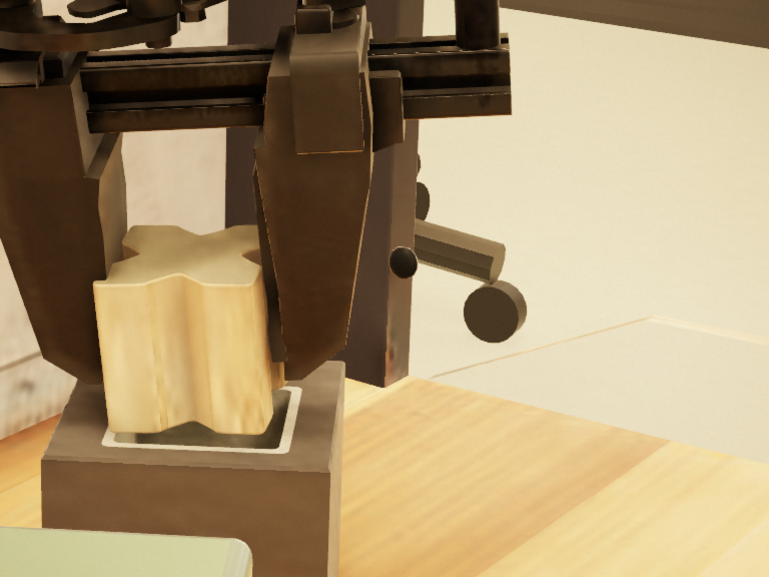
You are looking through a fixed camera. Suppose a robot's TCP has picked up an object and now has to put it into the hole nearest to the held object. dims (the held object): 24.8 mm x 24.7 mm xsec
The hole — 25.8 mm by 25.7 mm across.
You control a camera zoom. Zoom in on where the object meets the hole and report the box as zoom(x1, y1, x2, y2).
zoom(30, 190, 390, 550)
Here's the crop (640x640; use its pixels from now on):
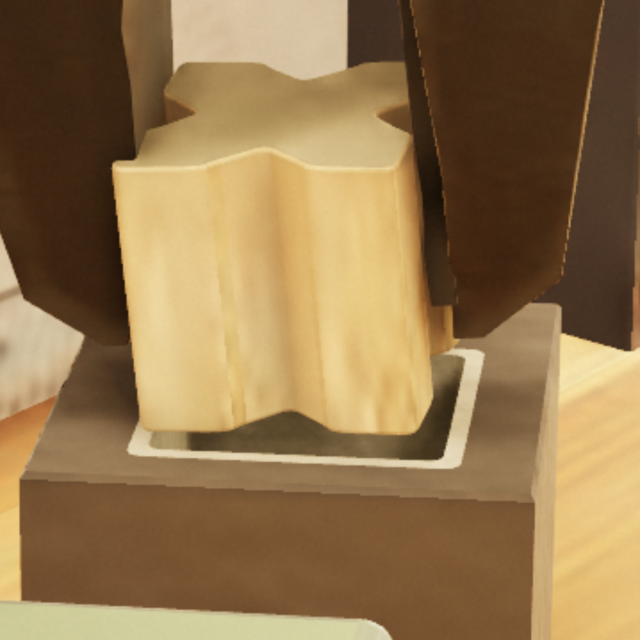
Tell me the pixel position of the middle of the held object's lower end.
[309, 372]
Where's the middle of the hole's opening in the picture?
[311, 400]
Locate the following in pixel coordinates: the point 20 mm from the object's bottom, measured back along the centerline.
[289, 164]
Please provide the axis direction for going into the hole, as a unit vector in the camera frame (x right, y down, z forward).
[-0.04, 0.95, 0.31]
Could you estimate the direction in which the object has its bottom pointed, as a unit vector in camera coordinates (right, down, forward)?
[0.05, 0.92, 0.39]
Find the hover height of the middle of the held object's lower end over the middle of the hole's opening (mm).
3 mm
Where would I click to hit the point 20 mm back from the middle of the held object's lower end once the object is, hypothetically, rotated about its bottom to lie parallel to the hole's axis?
[312, 157]
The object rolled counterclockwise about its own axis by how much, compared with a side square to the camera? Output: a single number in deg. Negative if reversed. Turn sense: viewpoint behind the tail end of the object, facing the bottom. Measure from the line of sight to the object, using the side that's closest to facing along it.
-15
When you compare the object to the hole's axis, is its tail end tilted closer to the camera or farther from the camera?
closer
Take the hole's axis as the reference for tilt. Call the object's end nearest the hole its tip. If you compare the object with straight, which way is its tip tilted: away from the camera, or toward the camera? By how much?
Away from the camera, 4 degrees
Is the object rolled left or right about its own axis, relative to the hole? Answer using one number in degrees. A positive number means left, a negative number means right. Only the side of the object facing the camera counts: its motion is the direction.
6
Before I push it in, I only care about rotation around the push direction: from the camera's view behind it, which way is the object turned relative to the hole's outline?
Clockwise
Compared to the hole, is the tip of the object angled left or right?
Right.
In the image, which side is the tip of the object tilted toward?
Right
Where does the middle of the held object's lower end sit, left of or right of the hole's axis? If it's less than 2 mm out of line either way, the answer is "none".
none
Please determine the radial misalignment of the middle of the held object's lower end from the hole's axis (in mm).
0 mm
